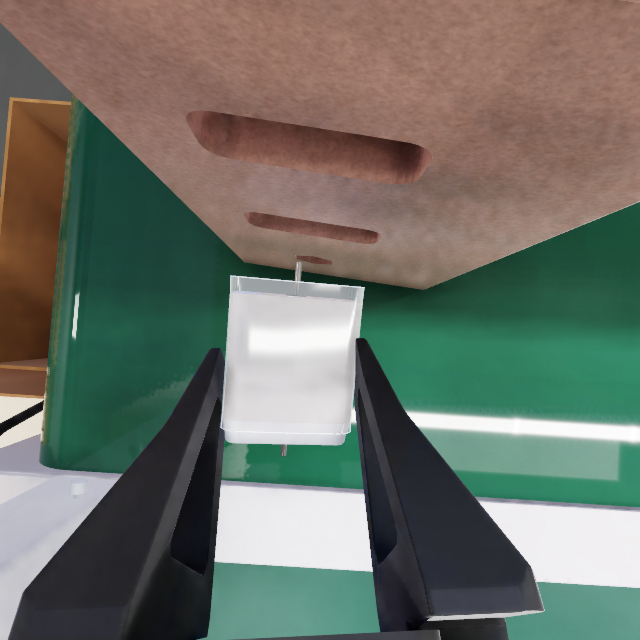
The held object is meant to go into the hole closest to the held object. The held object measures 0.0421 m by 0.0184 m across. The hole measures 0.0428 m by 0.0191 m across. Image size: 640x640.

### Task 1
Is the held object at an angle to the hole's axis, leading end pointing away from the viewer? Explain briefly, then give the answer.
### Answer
If it were straight, the held object would be seen about 81° from end-on
It's seen about 87° from end-on
Its back end leans 87 - 81 = 6° away from the viewer, so its leading end points toward the viewer
Answer: No
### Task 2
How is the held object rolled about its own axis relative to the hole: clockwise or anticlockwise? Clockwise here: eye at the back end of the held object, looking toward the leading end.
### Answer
Clockwise
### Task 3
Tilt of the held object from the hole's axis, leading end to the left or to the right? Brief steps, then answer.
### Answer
Leading end at [299, 261]
50 mm back along its center line: [286, 415]
If it were straight, that would be at [274, 418]
The difference has a component of 11.1 px to the right
At about 3.12 px/mm, that's 11.1 / 3.12 = 3.6 mm
Its back end leans asin(3.6 / 50) = 4° that way, so its leading end points to the left
Answer: Left
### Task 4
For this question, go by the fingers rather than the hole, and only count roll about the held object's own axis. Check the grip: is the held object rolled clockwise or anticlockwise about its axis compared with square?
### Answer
Clockwise
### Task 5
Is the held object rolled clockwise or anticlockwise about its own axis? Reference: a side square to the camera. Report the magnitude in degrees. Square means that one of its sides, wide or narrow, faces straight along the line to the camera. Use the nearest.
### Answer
6 degrees clockwise
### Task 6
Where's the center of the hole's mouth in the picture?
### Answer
[312, 229]
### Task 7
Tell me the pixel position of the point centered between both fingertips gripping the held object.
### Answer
[288, 352]
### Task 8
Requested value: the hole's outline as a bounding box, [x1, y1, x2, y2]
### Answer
[243, 212, 381, 243]
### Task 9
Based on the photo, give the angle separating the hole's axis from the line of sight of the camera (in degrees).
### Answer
76
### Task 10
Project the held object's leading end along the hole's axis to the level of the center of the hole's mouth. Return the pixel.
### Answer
[304, 228]
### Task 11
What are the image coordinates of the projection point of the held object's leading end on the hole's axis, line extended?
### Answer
[307, 262]
